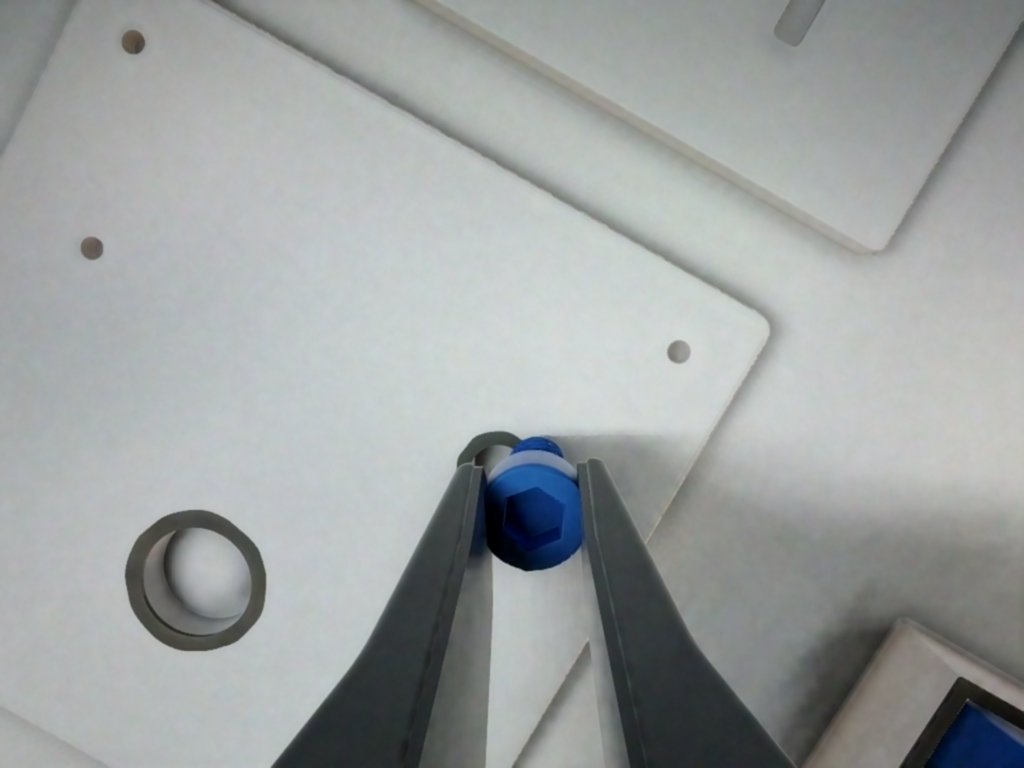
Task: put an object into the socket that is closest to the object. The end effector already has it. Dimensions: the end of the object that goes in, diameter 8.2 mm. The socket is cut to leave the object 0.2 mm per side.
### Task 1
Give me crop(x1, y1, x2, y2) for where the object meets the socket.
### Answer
crop(430, 340, 630, 540)
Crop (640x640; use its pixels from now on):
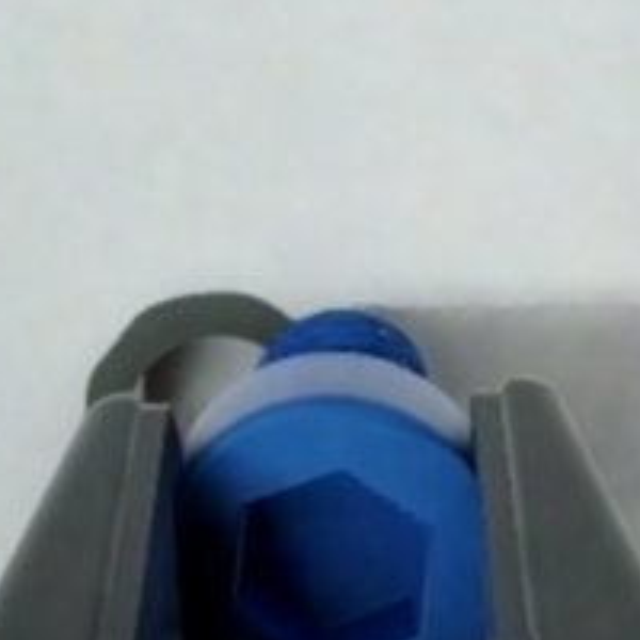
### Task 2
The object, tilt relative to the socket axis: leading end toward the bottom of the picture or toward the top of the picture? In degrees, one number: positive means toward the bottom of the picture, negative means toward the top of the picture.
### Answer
-2
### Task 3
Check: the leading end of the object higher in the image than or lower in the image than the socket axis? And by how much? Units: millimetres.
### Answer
2 mm higher
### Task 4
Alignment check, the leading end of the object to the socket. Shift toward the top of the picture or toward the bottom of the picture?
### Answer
Down
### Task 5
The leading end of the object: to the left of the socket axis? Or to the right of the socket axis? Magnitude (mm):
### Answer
6 mm right
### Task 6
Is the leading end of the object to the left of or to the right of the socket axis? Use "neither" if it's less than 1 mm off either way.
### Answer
Right
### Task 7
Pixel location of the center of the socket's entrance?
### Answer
(220, 430)
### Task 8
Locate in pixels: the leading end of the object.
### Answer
(340, 394)
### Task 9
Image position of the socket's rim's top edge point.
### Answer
(219, 335)
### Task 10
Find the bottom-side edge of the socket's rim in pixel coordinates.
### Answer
(220, 524)
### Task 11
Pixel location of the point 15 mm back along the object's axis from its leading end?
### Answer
(335, 477)
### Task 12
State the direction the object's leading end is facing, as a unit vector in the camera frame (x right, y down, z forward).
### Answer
[0.04, -0.14, 0.99]
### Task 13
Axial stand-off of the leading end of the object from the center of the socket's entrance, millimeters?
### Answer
Unclear when looking along the axis: roughly 0 to 11 mm. A look from the side would help.
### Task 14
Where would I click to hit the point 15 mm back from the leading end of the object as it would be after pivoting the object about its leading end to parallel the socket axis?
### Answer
(335, 464)
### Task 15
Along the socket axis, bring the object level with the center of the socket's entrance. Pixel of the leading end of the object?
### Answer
(340, 389)
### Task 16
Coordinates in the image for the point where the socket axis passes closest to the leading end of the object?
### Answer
(218, 435)
